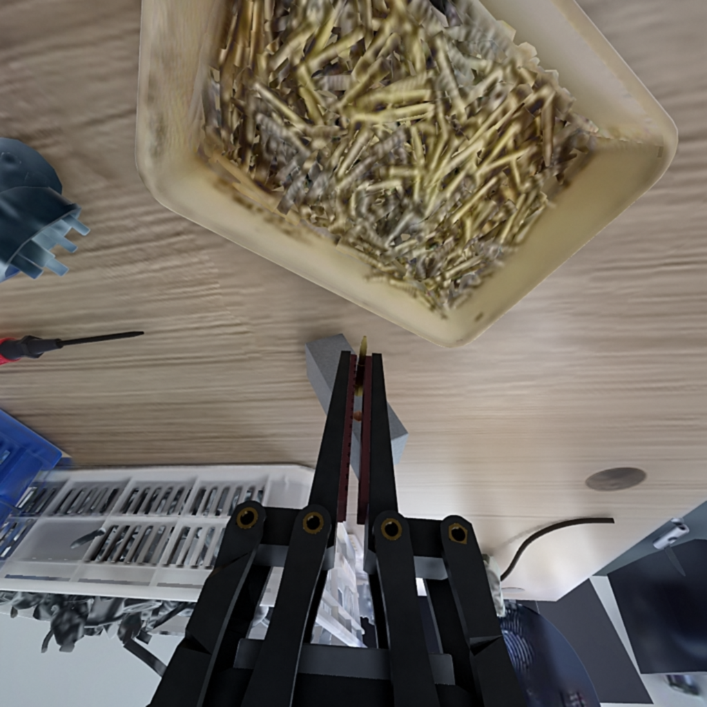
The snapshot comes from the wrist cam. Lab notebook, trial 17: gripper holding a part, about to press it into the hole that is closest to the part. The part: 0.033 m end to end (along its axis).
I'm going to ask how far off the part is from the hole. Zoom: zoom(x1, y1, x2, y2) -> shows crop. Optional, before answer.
zoom(290, 290, 430, 430)
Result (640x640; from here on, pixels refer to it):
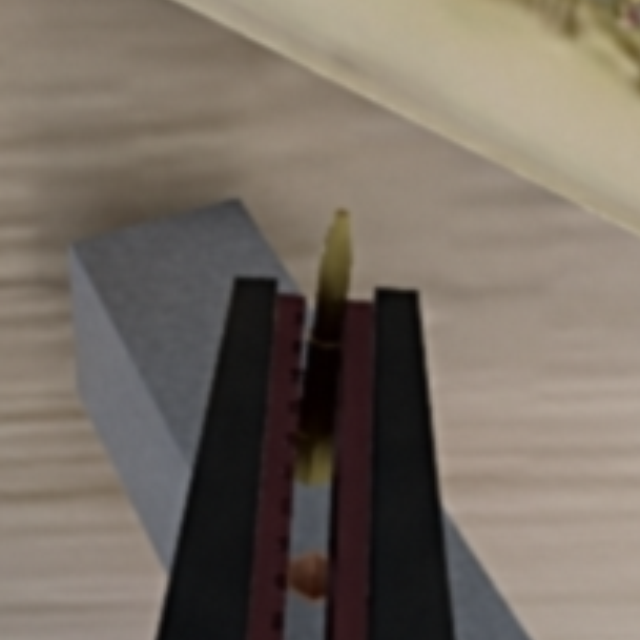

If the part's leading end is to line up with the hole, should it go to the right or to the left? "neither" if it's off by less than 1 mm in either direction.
Right

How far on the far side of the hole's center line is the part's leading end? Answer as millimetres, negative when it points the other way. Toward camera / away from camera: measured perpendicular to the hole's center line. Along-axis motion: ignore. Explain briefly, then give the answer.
Leading end at x=310, y=470, hole at x=314, y=577
Gap along the axis ≈ 31.7 mm
Pushed straight in, it lands at x=292, y=622
Its miss has a component of 47.4 px nearer to the camera
Scale that way ≈ 6.51 px/mm
Offset = 47.4 / 6.51 = 7.3 mm
So: -7.3

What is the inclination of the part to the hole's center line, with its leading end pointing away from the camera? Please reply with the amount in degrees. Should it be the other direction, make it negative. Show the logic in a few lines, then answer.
If it were straight, the part would be seen about 38° from end-on
It's seen about 54° from end-on
Its rear end leans 54 - 38 = 16° further from the camera, so its leading end points nearer to the camera
So: -16

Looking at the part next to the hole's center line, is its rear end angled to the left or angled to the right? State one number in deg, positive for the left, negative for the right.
0
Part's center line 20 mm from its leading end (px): x=329, y=320
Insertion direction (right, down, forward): [-0.06, 0.70, 0.71]
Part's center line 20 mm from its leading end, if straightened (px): x=324, y=352
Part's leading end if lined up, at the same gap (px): x=334, y=424
